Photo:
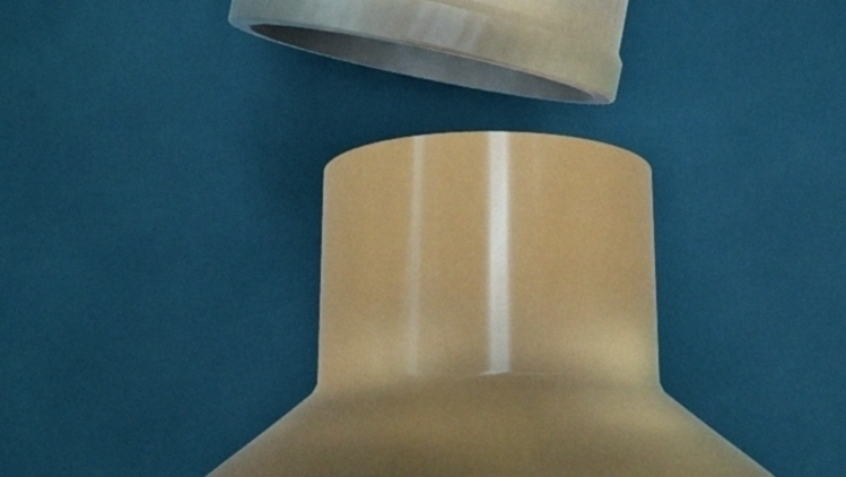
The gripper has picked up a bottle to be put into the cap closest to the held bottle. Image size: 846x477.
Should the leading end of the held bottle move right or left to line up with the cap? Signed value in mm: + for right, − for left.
-9.0
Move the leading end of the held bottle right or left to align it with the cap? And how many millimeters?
left, 9.0 mm
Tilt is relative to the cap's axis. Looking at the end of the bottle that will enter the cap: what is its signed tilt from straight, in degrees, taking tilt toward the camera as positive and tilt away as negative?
-15°
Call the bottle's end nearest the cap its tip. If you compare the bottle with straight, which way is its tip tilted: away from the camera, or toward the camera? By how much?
Away from the camera, 15 degrees
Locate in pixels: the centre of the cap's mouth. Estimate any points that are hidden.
x=422, y=64
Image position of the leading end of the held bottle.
x=487, y=177
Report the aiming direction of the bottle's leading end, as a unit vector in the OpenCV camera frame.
[0.00, -0.97, 0.23]
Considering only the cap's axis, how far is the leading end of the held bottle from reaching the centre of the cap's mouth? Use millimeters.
10.3 mm
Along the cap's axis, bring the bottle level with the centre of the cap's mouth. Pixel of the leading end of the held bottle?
x=507, y=80
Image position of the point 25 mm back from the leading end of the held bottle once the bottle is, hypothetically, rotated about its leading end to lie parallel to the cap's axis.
x=440, y=410
